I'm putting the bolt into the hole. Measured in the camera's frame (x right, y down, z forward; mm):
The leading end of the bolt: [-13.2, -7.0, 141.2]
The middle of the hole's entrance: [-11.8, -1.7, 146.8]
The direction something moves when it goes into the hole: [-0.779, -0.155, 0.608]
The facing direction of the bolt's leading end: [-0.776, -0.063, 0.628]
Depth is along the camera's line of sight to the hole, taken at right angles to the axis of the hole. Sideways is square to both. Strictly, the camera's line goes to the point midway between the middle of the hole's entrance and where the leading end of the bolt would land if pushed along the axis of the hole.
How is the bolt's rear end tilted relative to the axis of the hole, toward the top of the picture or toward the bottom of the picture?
up
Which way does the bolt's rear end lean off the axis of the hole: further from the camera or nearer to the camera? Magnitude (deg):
nearer, 2 degrees
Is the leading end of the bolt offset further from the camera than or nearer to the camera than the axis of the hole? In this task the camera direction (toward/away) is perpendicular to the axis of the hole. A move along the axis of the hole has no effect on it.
nearer
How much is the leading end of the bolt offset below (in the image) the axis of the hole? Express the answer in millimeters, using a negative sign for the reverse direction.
-5
